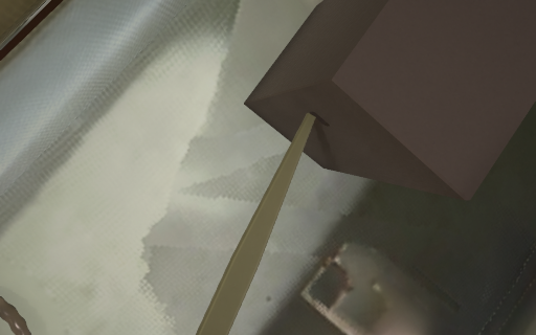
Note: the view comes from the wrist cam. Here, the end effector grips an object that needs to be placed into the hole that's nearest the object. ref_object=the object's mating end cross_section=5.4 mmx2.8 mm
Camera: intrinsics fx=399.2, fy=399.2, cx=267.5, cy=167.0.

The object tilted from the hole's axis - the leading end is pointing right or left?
left
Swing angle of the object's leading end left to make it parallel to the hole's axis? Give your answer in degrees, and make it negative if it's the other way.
-11.3
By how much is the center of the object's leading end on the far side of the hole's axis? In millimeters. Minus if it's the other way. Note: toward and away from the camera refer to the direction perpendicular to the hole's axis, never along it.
-1.5
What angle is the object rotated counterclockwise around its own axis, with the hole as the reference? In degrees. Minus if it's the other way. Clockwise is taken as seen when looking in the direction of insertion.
4.9
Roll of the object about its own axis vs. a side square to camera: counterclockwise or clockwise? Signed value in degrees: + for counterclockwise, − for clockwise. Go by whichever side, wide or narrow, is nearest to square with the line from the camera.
-15.0
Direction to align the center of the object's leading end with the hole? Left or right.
right
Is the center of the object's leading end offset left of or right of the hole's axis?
left
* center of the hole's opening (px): (319, 118)
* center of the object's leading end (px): (311, 115)
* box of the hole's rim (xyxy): [309, 111, 329, 126]
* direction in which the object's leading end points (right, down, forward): [0.41, -0.90, 0.11]
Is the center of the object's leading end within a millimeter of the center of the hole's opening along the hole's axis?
yes
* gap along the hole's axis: 0.9 mm
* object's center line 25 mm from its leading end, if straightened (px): (255, 191)
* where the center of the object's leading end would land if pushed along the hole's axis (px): (313, 112)
